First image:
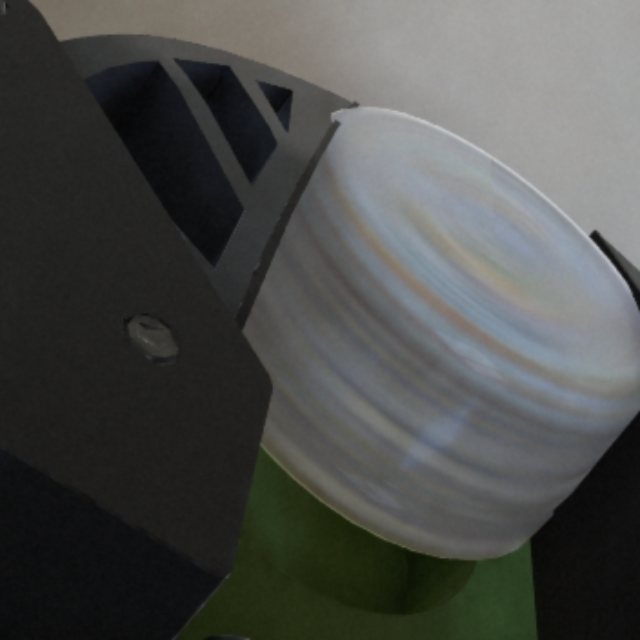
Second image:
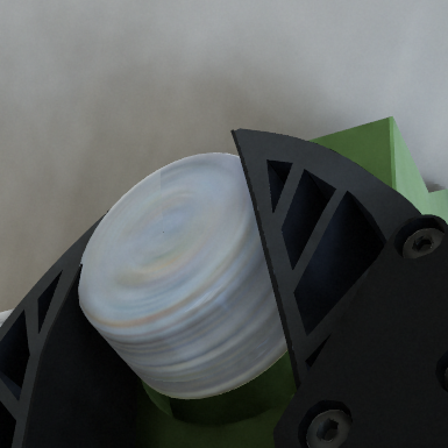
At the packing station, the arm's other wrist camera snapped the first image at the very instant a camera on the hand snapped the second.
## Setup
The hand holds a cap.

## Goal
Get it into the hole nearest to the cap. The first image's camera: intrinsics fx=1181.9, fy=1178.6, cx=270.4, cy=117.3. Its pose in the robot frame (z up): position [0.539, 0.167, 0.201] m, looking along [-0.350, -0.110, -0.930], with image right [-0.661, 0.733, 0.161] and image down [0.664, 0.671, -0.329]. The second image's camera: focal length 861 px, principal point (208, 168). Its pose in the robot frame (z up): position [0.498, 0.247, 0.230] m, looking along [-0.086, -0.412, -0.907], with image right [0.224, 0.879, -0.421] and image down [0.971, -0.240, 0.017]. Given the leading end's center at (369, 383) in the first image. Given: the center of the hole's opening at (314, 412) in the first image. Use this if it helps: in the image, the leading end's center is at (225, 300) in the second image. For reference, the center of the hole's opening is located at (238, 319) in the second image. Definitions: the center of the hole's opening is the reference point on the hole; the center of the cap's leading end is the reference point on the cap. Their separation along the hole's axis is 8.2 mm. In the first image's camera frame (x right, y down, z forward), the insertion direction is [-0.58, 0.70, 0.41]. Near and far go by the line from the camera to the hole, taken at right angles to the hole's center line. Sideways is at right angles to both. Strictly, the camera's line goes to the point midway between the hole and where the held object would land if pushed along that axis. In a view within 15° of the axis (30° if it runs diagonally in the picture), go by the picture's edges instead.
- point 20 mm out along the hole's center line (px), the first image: (437, 289)
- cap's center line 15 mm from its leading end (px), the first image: (458, 277)
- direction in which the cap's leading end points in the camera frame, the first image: [-0.52, 0.75, 0.40]
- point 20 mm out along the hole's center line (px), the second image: (189, 255)
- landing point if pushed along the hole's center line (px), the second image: (244, 326)
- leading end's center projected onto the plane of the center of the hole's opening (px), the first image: (320, 431)

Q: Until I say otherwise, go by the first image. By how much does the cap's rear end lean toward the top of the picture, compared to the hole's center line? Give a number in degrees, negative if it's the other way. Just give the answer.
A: 4.5

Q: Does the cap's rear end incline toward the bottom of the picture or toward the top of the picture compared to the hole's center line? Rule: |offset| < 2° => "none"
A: up

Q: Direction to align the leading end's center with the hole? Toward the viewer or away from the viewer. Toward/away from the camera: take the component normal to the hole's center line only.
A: away
